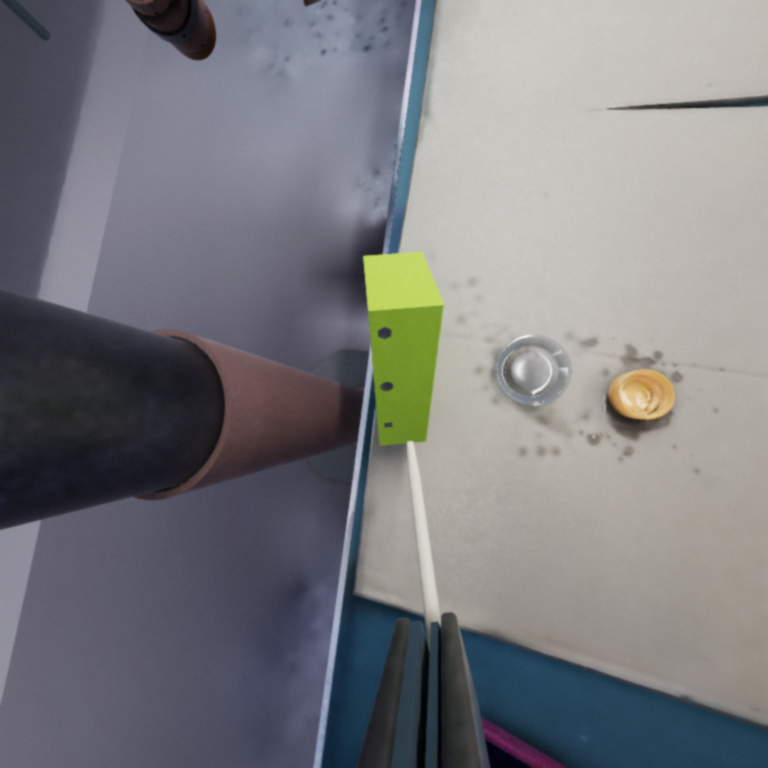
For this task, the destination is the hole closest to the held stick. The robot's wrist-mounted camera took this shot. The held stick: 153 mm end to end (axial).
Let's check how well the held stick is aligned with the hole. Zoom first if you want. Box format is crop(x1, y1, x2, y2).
crop(310, 340, 480, 510)
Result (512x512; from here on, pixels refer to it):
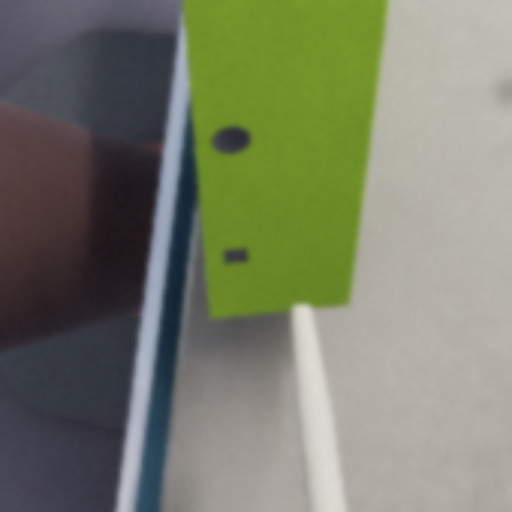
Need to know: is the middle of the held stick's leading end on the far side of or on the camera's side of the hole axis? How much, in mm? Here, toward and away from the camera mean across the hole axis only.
9 mm to the far side
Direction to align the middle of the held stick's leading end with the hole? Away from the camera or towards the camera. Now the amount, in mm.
9 mm towards
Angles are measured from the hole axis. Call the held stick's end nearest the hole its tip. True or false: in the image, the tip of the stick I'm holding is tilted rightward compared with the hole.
True
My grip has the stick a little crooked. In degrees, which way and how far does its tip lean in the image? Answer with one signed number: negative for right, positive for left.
-2°
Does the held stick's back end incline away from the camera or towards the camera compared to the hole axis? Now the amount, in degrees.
7 deg towards
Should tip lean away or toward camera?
toward
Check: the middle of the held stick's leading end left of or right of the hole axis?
right
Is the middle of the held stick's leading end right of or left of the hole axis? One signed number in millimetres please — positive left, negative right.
-7
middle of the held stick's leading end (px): (300, 308)
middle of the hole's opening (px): (231, 140)
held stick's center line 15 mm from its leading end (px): (311, 394)
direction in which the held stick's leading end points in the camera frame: [-0.04, -0.65, 0.76]
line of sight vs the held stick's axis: 52 deg
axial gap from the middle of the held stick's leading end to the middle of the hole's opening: 28 mm
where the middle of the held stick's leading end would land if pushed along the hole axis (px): (276, 170)
